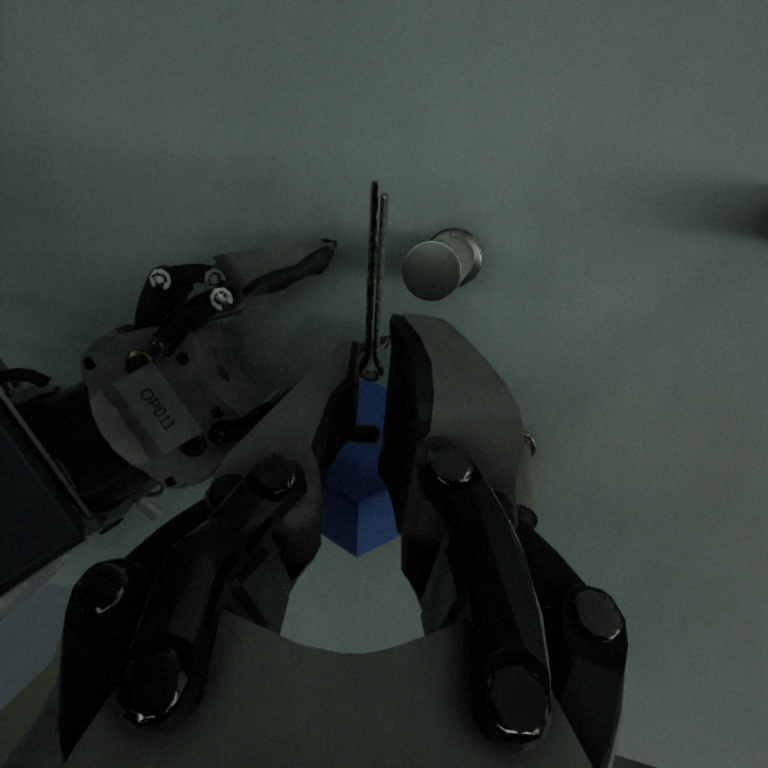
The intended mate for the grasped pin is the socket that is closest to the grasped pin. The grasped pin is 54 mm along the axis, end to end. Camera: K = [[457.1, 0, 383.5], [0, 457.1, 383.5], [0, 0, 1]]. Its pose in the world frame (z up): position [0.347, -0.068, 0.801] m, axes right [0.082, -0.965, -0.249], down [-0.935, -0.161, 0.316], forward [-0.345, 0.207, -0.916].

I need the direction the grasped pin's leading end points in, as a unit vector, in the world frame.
[-0.96, 0.05, -0.29]
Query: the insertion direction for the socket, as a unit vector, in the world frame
[-0.87, 0.11, -0.48]
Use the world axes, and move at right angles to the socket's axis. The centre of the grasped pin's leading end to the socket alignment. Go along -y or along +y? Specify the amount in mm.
+y, 2 mm
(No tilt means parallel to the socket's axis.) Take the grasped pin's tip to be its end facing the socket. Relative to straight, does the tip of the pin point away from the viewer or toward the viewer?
toward
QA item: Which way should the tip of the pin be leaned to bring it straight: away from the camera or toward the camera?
The tip should be leaned 12° away from the camera.
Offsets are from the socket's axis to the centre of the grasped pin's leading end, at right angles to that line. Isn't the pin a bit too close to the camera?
Yes
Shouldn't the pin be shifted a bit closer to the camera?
No
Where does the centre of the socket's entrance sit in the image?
x=363, y=433
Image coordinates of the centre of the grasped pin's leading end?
x=370, y=380
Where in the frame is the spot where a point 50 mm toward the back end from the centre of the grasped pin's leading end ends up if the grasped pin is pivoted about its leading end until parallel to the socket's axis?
x=378, y=220
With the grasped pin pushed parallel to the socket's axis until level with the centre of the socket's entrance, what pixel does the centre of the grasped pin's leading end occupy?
x=367, y=441
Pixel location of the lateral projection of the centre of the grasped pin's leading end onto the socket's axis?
x=365, y=372
